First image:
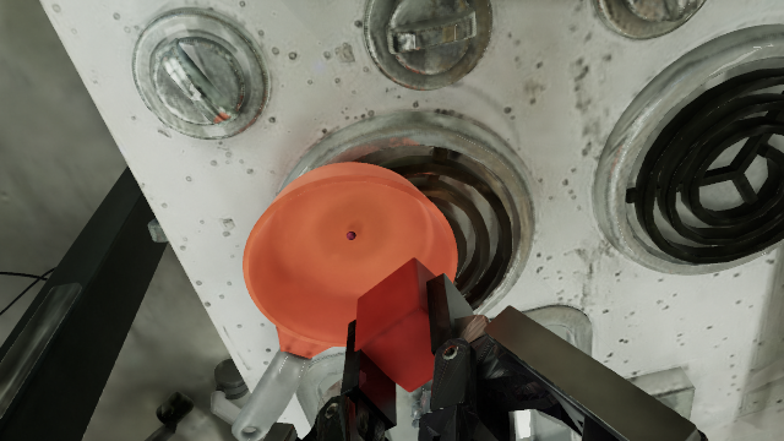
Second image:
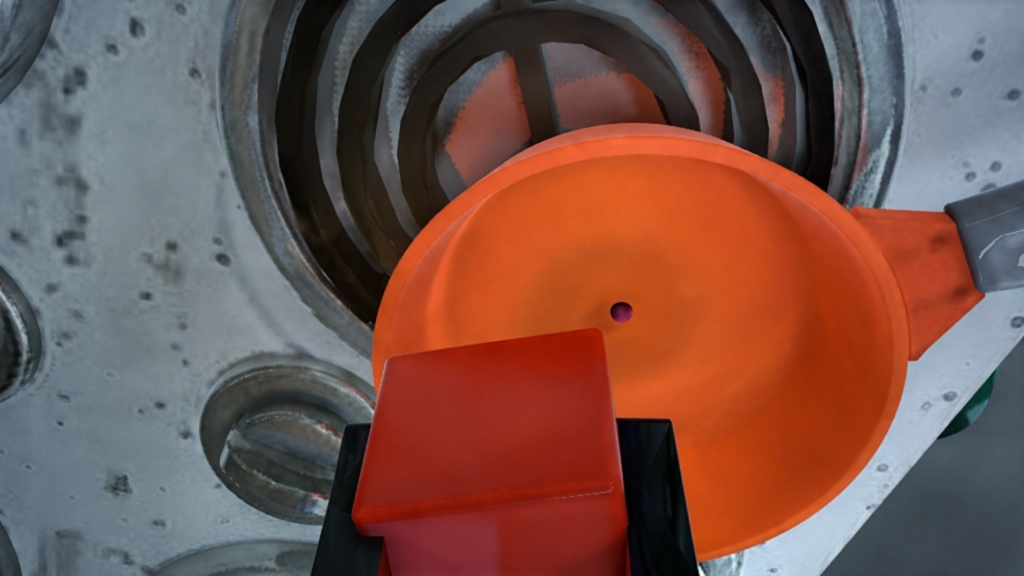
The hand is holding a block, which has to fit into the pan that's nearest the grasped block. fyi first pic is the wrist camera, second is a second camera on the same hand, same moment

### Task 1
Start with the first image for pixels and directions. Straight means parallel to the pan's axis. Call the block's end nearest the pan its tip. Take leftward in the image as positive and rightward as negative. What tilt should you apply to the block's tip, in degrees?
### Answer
5°

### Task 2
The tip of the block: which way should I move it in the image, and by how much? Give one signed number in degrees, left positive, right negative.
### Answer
5°

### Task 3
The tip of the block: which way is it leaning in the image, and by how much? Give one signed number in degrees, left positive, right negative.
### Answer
-5°

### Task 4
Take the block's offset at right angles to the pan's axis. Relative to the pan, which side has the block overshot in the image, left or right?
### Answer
Right

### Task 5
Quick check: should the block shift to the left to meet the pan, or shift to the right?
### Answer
It should shift to the left.

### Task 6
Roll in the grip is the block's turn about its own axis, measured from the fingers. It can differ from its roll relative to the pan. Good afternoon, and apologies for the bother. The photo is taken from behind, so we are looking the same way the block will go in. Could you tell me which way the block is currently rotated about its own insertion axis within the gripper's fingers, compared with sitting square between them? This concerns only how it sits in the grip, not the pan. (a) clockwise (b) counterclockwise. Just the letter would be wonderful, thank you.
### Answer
b

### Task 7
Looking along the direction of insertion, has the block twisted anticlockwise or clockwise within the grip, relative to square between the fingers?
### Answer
anticlockwise

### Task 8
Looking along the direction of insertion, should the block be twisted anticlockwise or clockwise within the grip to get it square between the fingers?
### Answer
clockwise
